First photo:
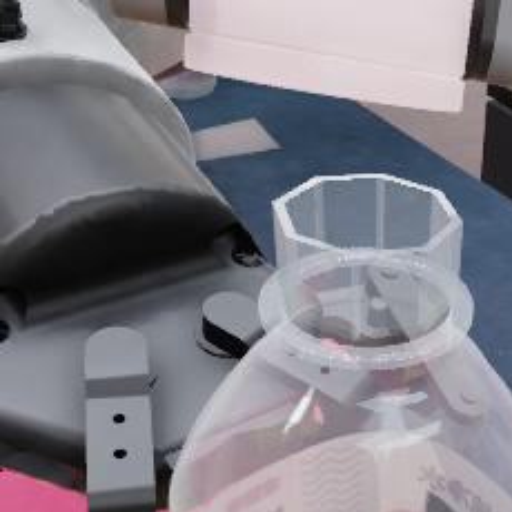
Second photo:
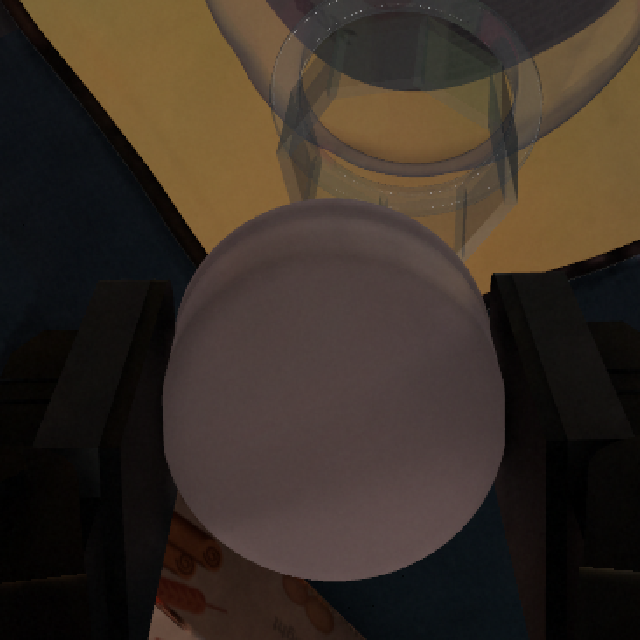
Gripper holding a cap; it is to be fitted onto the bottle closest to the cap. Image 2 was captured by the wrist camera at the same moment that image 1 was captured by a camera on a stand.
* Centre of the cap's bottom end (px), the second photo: [332, 349]
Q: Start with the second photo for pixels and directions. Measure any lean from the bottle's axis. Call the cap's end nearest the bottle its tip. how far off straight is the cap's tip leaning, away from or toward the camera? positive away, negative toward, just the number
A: +17.8°
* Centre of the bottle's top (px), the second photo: [396, 178]
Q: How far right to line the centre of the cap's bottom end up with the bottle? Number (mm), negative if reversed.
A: 4.0
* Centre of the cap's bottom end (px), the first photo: [328, 89]
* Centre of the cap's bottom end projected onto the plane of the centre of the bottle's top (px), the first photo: [334, 235]
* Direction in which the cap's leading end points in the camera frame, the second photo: [0.02, -0.18, 0.98]
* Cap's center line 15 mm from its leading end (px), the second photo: [333, 417]
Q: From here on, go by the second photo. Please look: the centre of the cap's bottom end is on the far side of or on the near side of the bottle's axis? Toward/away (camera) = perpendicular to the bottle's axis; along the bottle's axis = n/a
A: Far side
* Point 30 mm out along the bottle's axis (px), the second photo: [372, 364]
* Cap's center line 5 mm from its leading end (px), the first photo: [332, 46]
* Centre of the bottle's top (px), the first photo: [369, 211]
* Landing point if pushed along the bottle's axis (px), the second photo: [352, 231]
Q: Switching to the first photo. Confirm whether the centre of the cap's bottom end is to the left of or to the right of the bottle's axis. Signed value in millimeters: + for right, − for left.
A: -4.8
